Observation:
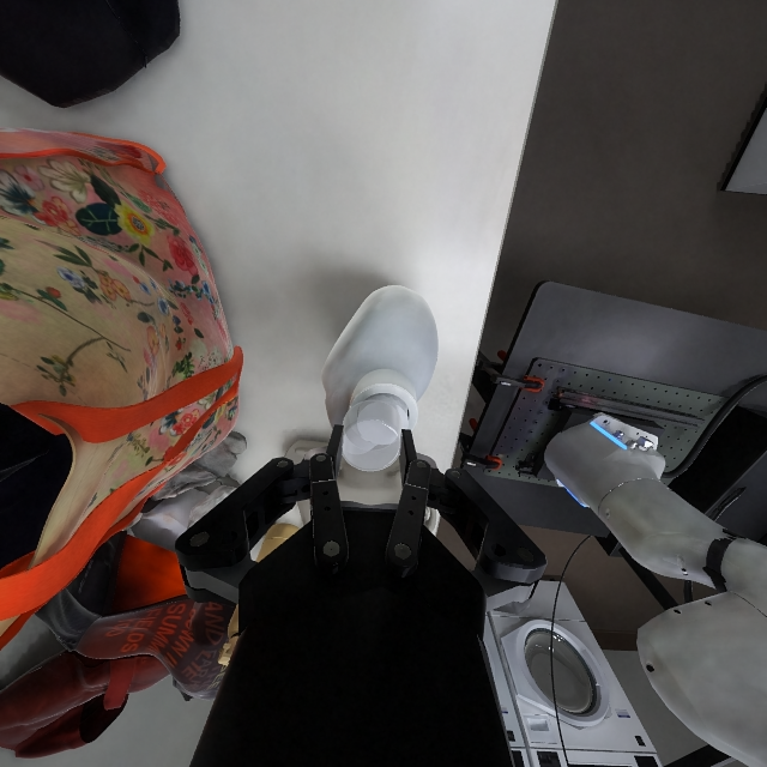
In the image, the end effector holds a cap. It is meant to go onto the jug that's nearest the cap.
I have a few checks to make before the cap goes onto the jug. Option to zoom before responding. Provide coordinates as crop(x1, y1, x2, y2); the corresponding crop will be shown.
crop(320, 380, 440, 500)
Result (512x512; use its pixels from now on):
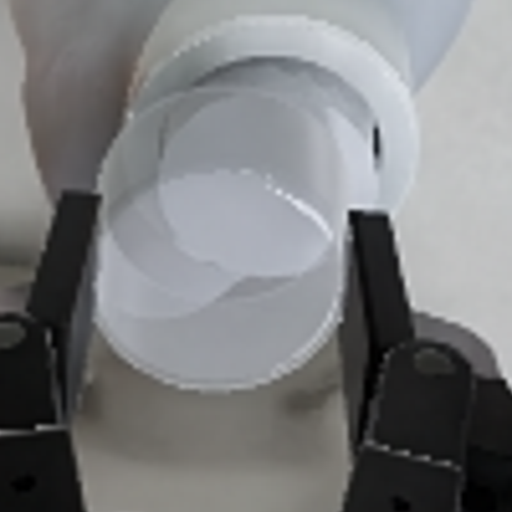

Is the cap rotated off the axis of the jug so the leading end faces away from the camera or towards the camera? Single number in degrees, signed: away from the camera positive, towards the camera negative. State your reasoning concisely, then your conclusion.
Leading end at (223, 198)
20 mm back along its center line: (220, 262)
If it were straight, that would be at (219, 267)
The difference has a component of 4.3 px towards the camera
At about 5.0 px/mm, that's 4.3 / 5.0 = 0.9 mm
Its rear end leans asin(0.9 / 20) = 3° that way, so its leading end points away from the camera
=> +3

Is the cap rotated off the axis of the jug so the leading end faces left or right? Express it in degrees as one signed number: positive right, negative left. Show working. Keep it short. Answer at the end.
Leading end at (223, 198)
20 mm back along its center line: (220, 262)
If it were straight, that would be at (219, 267)
The difference has a component of 1.1 px right
At about 6.13 px/mm, that's 1.1 / 6.13 = 0.2 mm
Its rear end leans asin(0.2 / 20) = 1° that way, so its leading end points left
=> -1
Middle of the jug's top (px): (267, 188)
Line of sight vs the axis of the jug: 33°
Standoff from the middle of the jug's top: 3.3 mm
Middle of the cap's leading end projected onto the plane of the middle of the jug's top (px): (224, 187)
